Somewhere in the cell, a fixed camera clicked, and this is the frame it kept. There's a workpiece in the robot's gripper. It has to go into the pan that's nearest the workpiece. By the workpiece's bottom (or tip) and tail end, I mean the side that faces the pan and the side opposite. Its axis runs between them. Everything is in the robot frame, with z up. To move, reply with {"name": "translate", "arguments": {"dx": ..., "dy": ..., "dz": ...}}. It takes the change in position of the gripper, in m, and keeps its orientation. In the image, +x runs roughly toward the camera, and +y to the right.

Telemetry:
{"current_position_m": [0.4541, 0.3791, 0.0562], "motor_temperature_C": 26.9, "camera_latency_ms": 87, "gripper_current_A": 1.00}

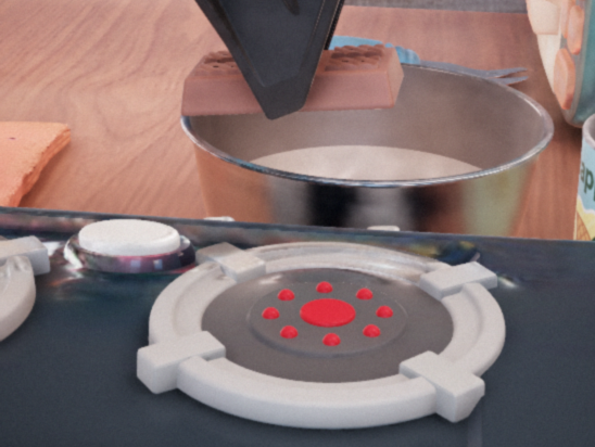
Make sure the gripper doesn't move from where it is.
{"name": "translate", "arguments": {"dx": 0.0000, "dy": 0.0000, "dz": 0.0000}}

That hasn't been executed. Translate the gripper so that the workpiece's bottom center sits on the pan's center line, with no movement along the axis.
{"name": "translate", "arguments": {"dx": 0.0007, "dy": 0.0233, "dz": 0.0000}}
